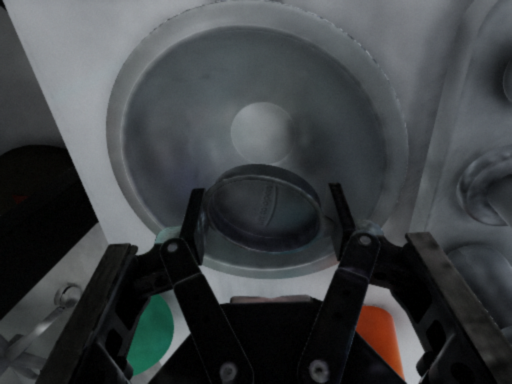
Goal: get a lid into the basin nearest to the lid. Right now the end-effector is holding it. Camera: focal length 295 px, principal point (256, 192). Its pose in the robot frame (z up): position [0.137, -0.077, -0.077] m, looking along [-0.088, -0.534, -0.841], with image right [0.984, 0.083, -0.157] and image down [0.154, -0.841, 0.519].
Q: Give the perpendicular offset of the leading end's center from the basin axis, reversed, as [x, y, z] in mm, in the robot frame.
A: [-12.6, 11.4, 0.0]

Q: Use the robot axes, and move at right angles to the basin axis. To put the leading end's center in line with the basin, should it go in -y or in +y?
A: +y

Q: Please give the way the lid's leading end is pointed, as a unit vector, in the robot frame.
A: [0.01, 0.26, -0.97]

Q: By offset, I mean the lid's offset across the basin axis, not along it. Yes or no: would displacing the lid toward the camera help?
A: Yes

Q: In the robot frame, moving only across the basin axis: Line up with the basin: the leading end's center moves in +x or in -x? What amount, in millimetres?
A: 12.6 mm -x

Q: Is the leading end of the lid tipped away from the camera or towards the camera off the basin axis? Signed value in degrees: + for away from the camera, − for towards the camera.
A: -15.0

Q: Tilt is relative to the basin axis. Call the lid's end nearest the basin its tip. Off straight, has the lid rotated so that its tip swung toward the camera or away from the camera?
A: Toward the camera

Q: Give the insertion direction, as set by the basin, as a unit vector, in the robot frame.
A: [0.00, 0.00, -1.00]

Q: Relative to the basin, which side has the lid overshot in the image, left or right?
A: Right

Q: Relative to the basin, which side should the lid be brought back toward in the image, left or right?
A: Left
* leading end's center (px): (264, 205)
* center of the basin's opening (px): (246, 176)
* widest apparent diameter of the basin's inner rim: 268 px
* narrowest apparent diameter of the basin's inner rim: 235 px
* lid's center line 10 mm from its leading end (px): (261, 219)
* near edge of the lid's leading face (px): (279, 167)
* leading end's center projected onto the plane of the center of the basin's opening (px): (267, 196)
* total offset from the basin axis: 17.0 mm
